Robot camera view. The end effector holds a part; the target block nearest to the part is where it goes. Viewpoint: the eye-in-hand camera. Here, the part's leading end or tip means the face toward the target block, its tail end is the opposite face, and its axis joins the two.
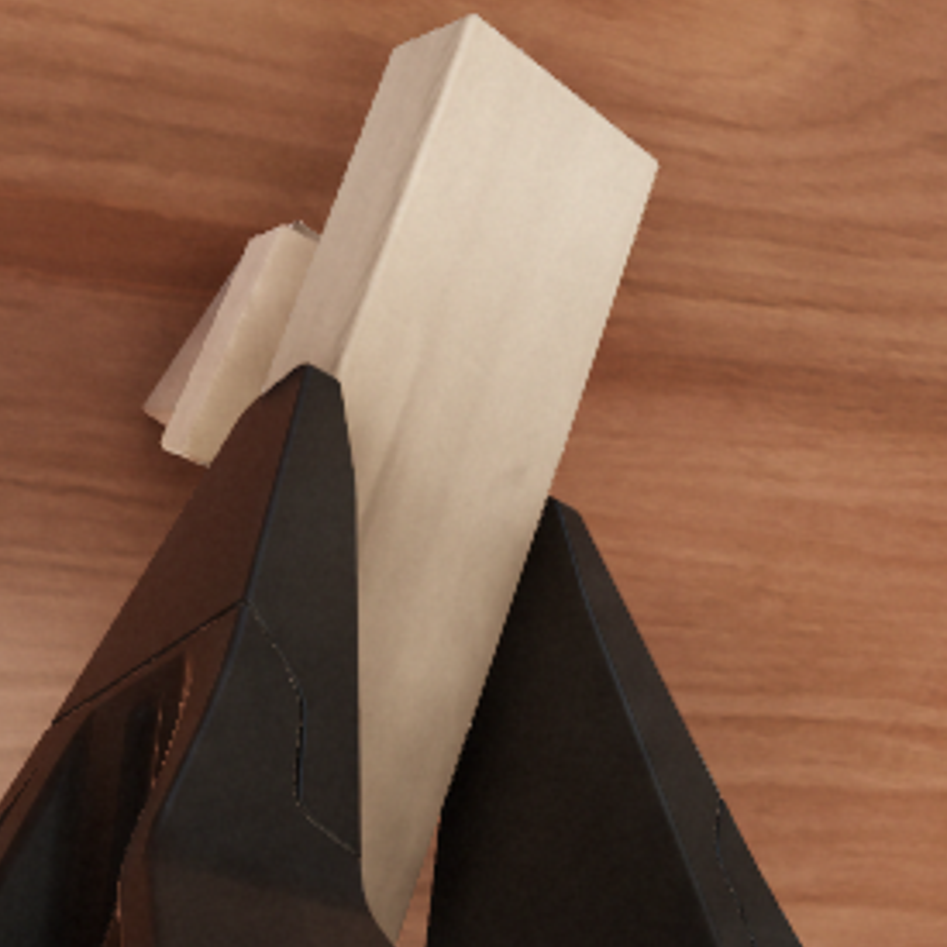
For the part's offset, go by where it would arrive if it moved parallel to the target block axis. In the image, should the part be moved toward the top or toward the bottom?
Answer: Top
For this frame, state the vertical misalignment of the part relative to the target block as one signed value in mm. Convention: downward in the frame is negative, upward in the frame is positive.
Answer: -10 mm
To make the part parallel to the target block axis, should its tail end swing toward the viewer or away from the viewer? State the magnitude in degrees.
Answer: toward, 15.5°
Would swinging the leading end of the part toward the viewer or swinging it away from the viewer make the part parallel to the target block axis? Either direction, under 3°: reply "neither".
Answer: away
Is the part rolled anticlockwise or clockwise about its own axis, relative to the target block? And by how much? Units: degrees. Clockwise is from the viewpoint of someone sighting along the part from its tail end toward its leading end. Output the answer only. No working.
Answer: anticlockwise, 0.5°
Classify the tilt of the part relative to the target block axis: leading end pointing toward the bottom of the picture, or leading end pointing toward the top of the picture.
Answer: down
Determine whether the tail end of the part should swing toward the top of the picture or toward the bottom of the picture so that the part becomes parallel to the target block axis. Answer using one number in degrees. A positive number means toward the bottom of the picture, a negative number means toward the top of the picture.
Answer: 4.3
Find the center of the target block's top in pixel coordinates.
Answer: (344, 391)
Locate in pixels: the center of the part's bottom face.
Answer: (354, 481)
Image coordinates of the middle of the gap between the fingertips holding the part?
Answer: (398, 456)
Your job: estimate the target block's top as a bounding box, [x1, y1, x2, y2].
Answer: [176, 217, 500, 555]
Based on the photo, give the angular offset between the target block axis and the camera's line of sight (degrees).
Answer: 16.7°
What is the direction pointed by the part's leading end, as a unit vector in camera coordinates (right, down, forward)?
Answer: [-0.57, -0.05, 0.82]
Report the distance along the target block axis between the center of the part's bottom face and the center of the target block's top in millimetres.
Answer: 11 mm
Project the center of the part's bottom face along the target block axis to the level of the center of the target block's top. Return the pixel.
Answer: (325, 473)
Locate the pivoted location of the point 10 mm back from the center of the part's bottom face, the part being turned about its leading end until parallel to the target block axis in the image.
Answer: (384, 488)
